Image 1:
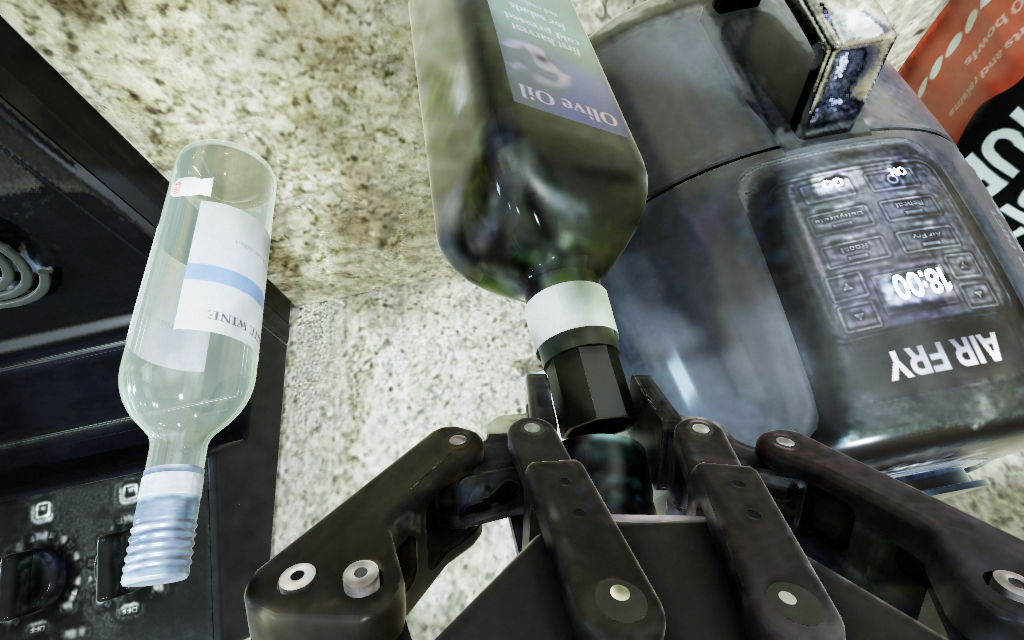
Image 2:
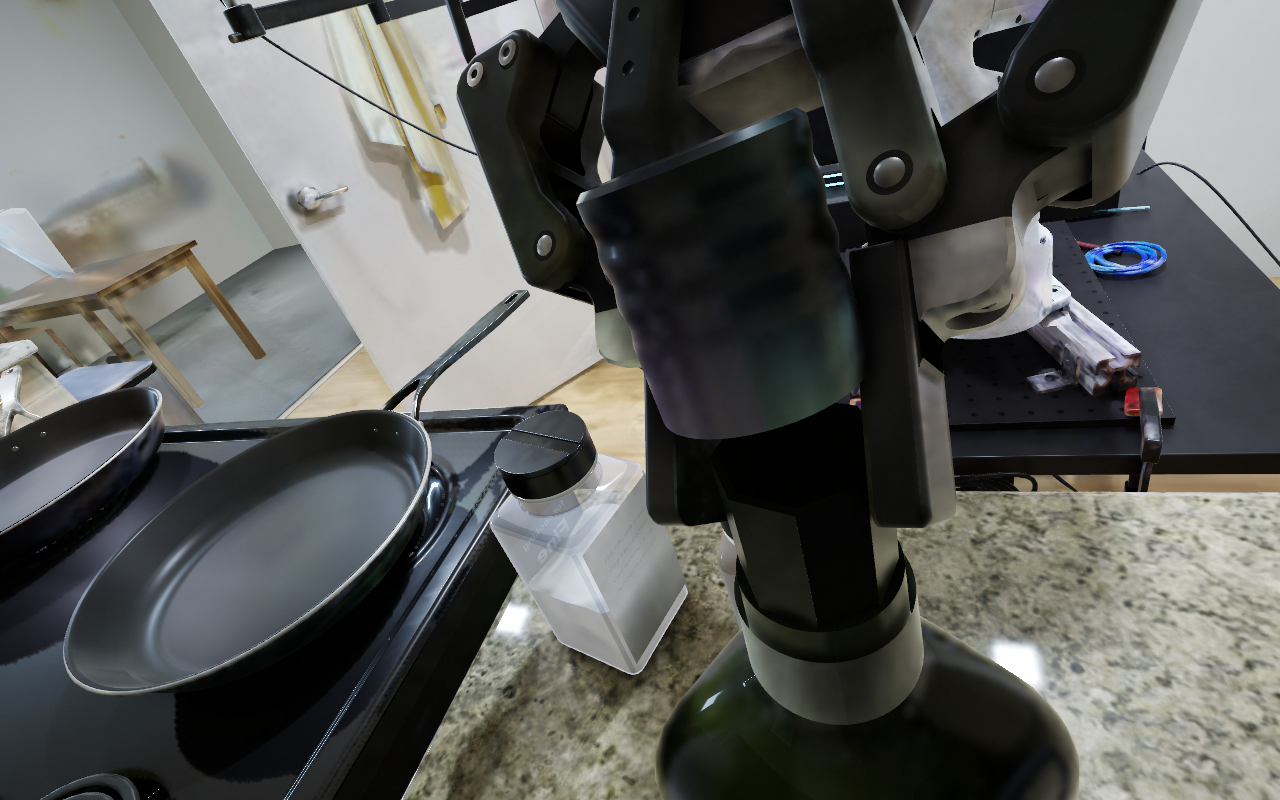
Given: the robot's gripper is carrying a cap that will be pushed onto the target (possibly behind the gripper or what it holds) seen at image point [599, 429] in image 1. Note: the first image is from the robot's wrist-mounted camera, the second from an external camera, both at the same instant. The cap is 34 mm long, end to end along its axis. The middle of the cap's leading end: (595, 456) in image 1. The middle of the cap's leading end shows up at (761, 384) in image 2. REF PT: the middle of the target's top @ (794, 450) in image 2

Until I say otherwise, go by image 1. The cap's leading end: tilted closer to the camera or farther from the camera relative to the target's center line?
Farther
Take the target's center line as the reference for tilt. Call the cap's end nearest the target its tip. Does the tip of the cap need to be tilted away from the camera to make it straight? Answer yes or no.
no
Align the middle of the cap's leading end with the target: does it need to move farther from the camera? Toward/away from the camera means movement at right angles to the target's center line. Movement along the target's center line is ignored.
Yes
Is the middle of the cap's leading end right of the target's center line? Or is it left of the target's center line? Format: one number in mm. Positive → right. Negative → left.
-3.5
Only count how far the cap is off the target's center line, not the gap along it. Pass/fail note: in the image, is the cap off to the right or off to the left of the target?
Off to the left
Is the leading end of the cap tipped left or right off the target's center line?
Right
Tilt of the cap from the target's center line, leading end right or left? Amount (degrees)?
Right, 8 degrees
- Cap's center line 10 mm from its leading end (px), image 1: (598, 488)
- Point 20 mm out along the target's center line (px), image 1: (616, 491)
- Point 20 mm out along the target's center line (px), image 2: (772, 336)
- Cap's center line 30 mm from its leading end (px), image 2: (695, 182)
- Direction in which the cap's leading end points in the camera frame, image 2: [0.35, 0.87, 0.33]
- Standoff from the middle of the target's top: 9.2 mm
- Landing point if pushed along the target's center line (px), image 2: (772, 432)
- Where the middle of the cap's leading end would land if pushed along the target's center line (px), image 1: (588, 428)
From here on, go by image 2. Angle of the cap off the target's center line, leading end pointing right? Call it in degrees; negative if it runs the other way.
6
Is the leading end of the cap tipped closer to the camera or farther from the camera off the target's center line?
Closer
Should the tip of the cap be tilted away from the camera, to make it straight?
Yes
